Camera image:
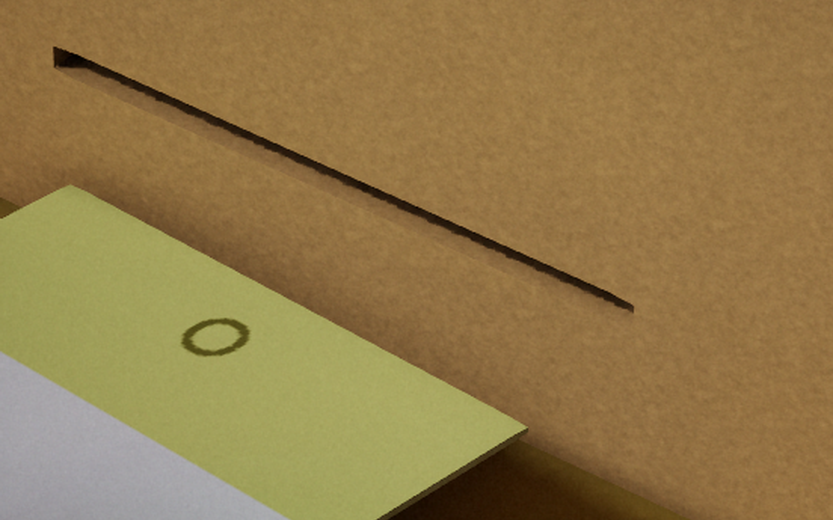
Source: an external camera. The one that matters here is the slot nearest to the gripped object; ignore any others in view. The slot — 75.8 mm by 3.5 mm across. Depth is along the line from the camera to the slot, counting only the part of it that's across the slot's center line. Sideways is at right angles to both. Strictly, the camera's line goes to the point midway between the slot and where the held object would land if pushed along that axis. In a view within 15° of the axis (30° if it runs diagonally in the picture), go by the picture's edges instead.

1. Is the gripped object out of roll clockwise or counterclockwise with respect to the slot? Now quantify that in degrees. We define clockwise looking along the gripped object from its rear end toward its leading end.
counterclockwise, 9°
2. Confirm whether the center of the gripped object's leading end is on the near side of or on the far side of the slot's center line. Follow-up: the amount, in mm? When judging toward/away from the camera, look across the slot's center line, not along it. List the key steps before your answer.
Leading end at [287, 301], slot at [333, 182]
Gap along the axis ≈ 10.0 mm
Pushed straight in, it lands at [343, 254]
Its miss has a component of 39.2 px to the far side
Scale that way ≈ 6.09 px/mm
Offset = 39.2 / 6.09 = 6.4 mm
Answer: far side, 6.4 mm
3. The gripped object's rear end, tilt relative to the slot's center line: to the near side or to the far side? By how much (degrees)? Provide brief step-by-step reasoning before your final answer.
If it were straight, the gripped object would be seen about 51° from end-on
It's seen about 60° from end-on
Its rear end leans 60 - 51 = 9° to the far side, so its leading end points to the near side
Answer: far side, 9°
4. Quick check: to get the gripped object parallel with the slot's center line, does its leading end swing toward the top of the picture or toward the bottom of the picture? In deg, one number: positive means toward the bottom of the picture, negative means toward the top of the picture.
-8
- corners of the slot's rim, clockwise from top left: [53, 43], [634, 303], [632, 330], [53, 70]
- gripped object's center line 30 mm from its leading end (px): [64, 431]
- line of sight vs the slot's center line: 49°
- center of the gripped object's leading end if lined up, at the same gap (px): [277, 228]
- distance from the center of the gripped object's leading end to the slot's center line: 9.2 mm
